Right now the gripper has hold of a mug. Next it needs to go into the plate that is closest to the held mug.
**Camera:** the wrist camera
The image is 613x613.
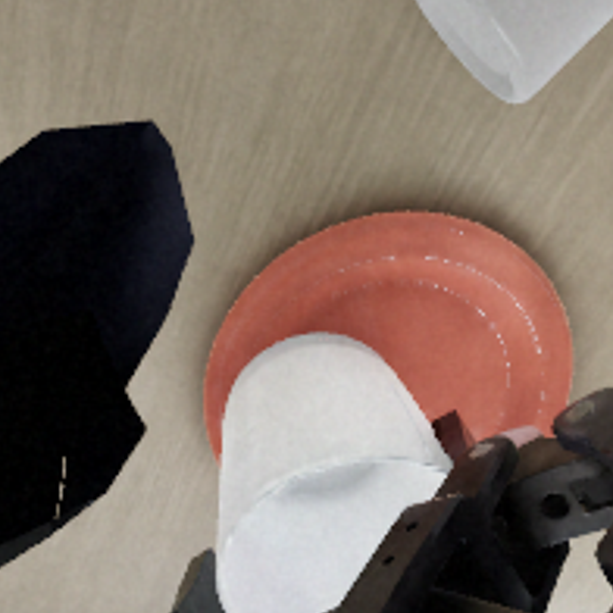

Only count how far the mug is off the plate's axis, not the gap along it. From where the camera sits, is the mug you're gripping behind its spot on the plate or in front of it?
In front
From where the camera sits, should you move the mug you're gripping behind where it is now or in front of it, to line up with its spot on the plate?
Behind
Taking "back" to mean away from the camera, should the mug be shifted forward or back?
back
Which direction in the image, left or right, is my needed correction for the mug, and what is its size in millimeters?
Right, 27.1 mm
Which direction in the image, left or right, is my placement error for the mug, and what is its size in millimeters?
Left, 27.1 mm
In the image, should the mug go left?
No
